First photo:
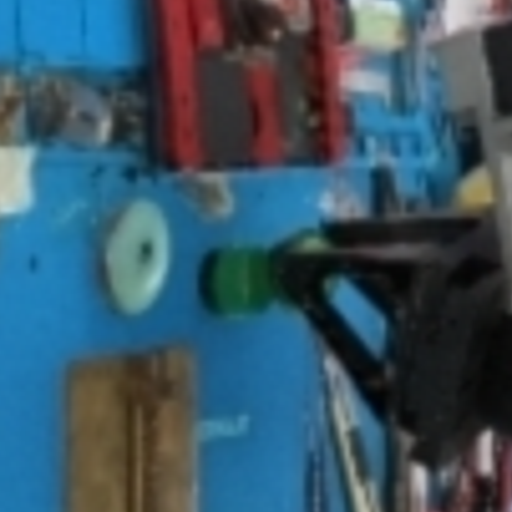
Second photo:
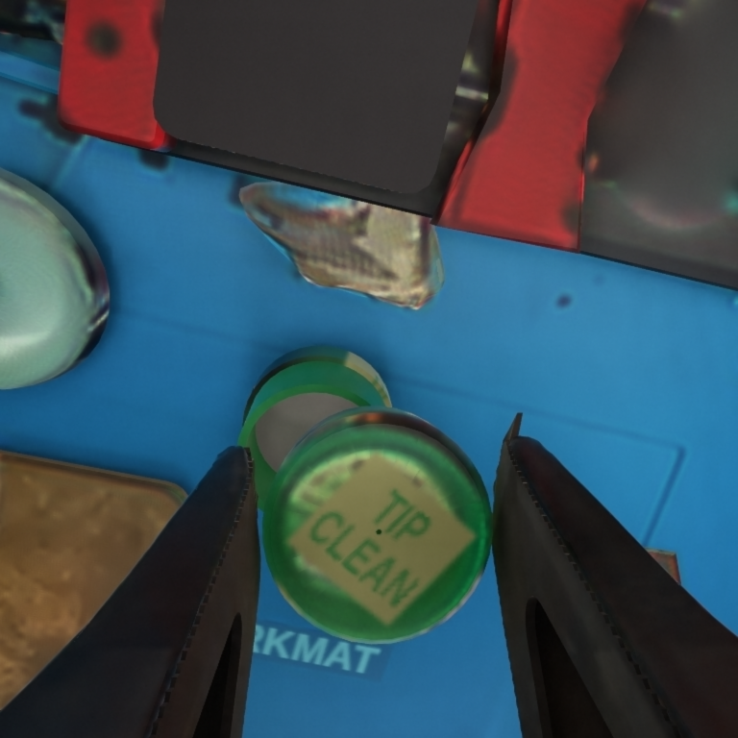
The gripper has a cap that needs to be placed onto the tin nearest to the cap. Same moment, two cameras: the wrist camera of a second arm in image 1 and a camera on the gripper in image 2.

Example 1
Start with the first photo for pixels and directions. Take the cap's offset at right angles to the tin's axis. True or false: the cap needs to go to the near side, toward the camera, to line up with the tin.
True
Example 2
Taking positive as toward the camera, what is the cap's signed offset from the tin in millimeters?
-9.4 mm
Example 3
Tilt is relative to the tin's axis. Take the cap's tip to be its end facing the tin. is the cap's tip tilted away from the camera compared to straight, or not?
yes
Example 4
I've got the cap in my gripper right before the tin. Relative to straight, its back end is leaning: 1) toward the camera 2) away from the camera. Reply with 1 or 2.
1
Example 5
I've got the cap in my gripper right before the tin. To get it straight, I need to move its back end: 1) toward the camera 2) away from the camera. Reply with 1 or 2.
2
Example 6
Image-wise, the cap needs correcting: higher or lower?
Higher
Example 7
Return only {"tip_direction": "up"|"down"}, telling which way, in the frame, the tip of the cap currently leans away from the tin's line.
{"tip_direction": "down"}
